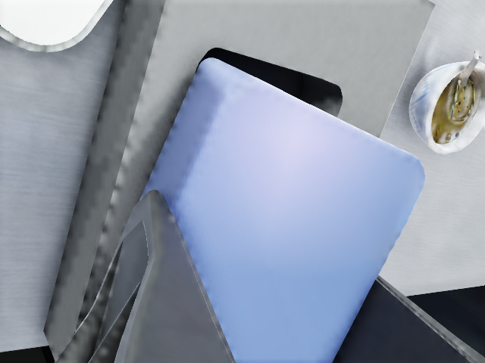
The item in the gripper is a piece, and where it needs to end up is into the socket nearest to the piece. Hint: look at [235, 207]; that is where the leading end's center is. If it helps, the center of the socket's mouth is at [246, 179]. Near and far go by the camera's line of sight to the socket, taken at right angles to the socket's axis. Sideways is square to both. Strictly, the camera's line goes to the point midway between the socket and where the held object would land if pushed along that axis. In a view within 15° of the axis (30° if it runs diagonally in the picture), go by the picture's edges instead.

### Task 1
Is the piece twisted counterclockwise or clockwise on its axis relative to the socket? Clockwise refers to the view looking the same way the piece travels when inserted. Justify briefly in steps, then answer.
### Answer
Across its leading end, its midline runs from [185, 314] to [288, 93]
Matched to the socket, that would run from [202, 317] to [271, 86]
So it's rolled about 9° clockwise
Answer: Clockwise
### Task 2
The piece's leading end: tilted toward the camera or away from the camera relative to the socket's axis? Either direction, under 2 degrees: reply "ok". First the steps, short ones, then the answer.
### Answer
If it were straight, the piece would be seen about 43° from end-on
It's seen about 28° from end-on
Its back end leans 43 - 28 = 15° toward the camera, so its leading end points away from the camera
Answer: Away
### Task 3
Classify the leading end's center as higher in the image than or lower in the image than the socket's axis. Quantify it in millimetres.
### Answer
Lower, 9.1 mm
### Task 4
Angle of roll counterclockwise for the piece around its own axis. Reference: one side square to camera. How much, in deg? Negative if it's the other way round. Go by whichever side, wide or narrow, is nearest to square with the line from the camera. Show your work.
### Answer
Across its leading end, its midline runs from [185, 314] to [288, 93]
Square to the camera, that would run from [145, 295] to [322, 122]
So it's rolled about 23° counterclockwise
Answer: +23
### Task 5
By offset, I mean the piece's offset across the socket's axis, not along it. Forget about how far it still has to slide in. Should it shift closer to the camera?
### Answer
No
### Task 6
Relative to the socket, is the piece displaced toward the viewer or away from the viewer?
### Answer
Toward the viewer
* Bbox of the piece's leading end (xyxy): [97, 51, 360, 332]
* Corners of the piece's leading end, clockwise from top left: [203, 51], [360, 129], [260, 332], [97, 293]
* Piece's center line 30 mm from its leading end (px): [275, 248]
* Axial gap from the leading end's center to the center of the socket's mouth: 11.6 mm
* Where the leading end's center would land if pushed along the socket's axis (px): [215, 191]
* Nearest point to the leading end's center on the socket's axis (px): [266, 194]
